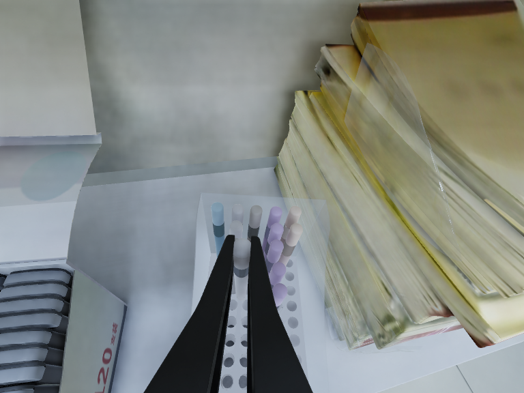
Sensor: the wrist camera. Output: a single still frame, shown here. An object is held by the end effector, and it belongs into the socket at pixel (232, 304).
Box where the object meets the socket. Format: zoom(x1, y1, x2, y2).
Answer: zoom(190, 270, 290, 370)
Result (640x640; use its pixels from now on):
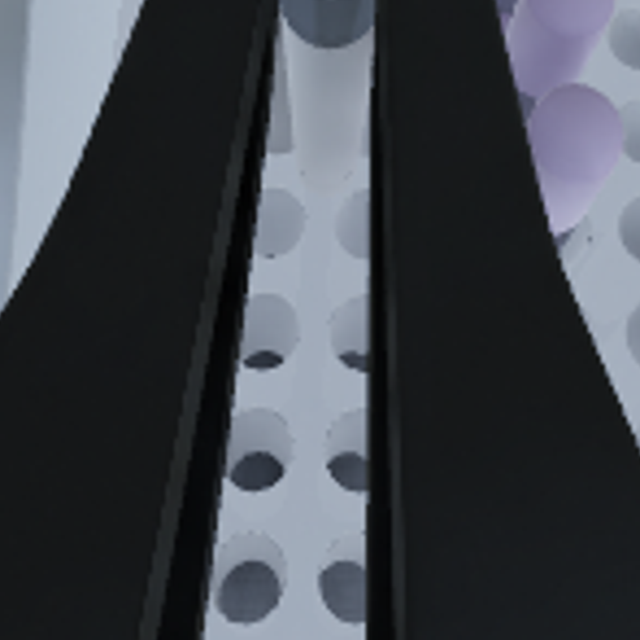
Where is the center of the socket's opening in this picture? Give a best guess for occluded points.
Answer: [271, 221]
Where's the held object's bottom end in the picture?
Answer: [326, 164]
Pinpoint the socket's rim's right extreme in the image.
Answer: [305, 222]
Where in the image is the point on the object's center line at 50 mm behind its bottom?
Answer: [328, 98]
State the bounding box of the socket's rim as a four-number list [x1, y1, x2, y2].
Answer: [237, 185, 305, 258]
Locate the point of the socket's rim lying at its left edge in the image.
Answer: [236, 220]
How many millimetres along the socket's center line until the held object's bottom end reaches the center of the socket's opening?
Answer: Can't tell exactly from nearly end-on: about 4 to 29 mm. A look from the side would help.
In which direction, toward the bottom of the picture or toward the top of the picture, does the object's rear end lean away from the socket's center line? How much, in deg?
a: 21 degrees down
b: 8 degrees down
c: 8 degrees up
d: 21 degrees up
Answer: b
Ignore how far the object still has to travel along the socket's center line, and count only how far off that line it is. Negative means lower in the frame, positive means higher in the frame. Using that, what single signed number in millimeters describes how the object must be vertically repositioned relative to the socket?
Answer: -5.6 mm
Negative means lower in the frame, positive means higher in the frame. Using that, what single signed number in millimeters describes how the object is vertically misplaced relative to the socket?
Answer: +5.6 mm
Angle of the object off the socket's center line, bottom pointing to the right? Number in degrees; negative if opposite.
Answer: 1
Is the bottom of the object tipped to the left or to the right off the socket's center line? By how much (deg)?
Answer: right, 1 degree
